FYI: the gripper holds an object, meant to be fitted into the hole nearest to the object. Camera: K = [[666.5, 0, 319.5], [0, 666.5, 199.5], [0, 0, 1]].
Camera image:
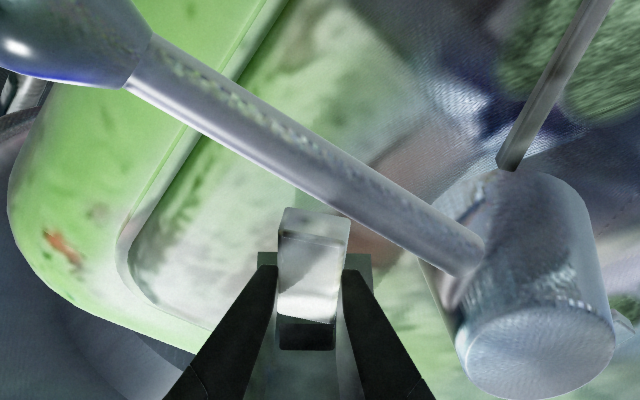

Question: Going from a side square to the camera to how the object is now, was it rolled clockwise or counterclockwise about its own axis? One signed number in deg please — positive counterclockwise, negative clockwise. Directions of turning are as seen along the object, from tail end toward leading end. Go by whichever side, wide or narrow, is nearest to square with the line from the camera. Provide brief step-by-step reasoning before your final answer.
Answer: Across its leading end, its midline runs from x=279, y=302 to x=336, y=314
Square to the camera, that would run from x=278, y=305 to x=336, y=310
So it's rolled about 8° clockwise
Answer: -8
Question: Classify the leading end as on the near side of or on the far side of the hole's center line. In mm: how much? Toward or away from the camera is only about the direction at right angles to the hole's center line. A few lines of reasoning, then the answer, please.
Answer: Leading end at x=307, y=308, hole at x=306, y=336
Gap along the axis ≈ 25.3 mm
Pushed straight in, it lands at x=304, y=357
Its miss has a component of 20.3 px to the near side
Scale that way ≈ 3.34 px/mm
Offset = 20.3 / 3.34 = 6.1 mm
Answer: 6.1 mm to the near side
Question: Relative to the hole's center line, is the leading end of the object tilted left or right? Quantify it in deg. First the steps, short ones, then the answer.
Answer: Leading end at x=307, y=308
30 mm back along its center line: x=313, y=234
If it were straight, that would be at x=312, y=232
The difference has a component of 1.1 px right
At about 4.88 px/mm, that's 1.1 / 4.88 = 0.2 mm
Its tail end leans asin(0.2 / 30) = 0° that way
Answer: 0°
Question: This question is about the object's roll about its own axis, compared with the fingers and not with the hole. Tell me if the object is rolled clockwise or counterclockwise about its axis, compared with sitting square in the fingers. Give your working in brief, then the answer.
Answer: Across its leading end, its midline runs from x=279, y=302 to x=336, y=314
Square in the fingers, that would run from x=278, y=306 to x=336, y=309
So it's rolled about 10° clockwise
Answer: clockwise
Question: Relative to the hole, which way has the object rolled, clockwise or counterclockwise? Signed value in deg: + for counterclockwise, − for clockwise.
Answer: -12
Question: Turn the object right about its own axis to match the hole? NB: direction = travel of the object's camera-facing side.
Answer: yes
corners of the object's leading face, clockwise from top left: x=282, y=290, x=338, y=301, x=333, y=326, x=275, y=314
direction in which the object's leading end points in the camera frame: [-0.06, 0.63, 0.77]
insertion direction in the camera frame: [-0.05, 0.64, 0.76]
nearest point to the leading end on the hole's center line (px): x=310, y=286
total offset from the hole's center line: 6.1 mm
